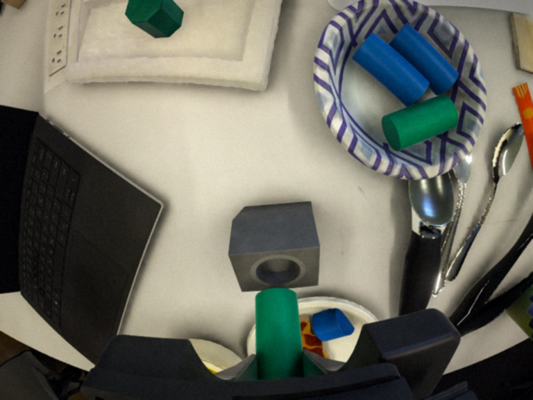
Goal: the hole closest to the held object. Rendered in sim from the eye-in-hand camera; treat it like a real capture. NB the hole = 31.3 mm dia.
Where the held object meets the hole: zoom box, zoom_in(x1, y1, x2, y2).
zoom_in(180, 200, 380, 400)
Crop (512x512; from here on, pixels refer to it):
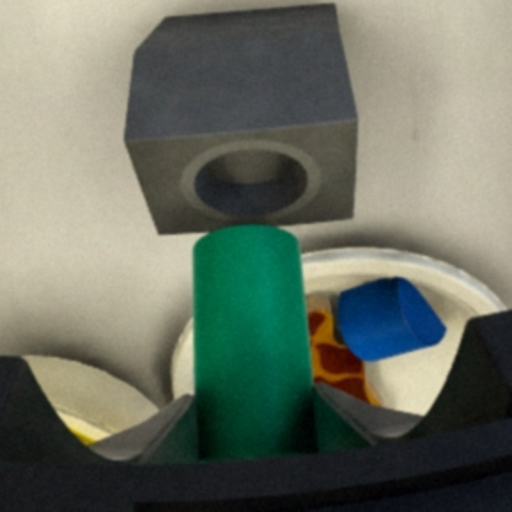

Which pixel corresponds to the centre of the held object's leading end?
(246,248)

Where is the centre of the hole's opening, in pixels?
(251,184)

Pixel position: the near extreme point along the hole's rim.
(249,149)

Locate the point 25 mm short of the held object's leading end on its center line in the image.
(250,333)

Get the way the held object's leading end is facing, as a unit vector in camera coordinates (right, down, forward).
[-0.03, -0.69, 0.73]

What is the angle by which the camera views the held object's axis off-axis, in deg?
64

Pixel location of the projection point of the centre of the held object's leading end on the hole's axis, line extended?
(253,227)

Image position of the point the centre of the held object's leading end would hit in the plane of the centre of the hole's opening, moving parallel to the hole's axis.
(244,206)

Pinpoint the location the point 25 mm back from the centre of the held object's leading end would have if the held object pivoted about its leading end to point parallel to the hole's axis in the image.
(249,331)

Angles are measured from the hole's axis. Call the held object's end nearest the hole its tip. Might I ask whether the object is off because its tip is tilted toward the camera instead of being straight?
Yes

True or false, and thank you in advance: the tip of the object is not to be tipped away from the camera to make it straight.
False

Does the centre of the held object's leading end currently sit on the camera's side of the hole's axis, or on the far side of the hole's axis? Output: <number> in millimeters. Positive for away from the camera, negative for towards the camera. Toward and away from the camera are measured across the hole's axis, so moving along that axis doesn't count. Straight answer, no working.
10.8

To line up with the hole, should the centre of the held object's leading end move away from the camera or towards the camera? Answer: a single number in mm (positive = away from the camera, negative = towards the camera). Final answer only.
-10.8

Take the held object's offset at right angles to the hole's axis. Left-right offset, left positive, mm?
2.2 mm

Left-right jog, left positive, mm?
-2.2 mm
